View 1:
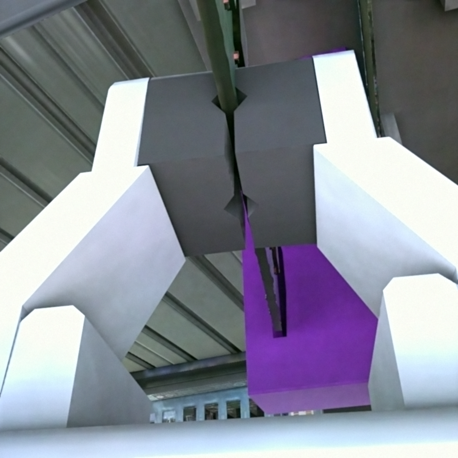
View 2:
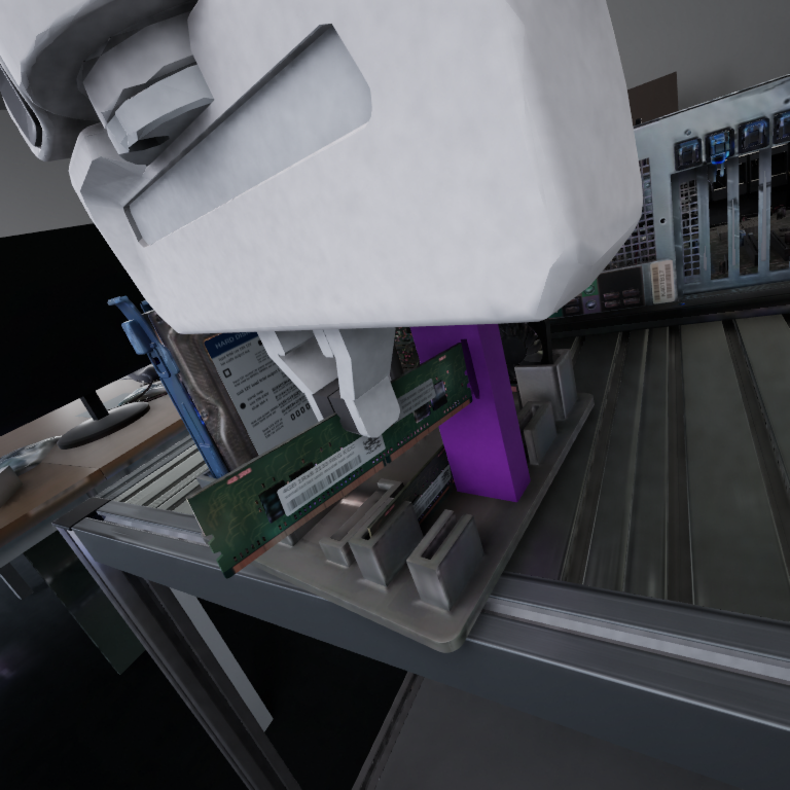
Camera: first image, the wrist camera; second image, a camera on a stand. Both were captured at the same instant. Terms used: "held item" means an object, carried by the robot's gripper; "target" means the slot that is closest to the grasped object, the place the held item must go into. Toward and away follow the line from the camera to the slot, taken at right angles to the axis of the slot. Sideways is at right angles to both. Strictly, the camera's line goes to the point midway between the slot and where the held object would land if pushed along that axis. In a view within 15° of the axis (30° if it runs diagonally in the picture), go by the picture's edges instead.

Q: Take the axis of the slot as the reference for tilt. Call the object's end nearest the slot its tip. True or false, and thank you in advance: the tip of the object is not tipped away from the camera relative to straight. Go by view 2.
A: True

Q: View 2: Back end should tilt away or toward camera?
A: toward

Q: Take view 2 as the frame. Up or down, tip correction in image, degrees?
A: Up 7.1°

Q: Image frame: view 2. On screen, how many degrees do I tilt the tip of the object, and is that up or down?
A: 7.1°, up
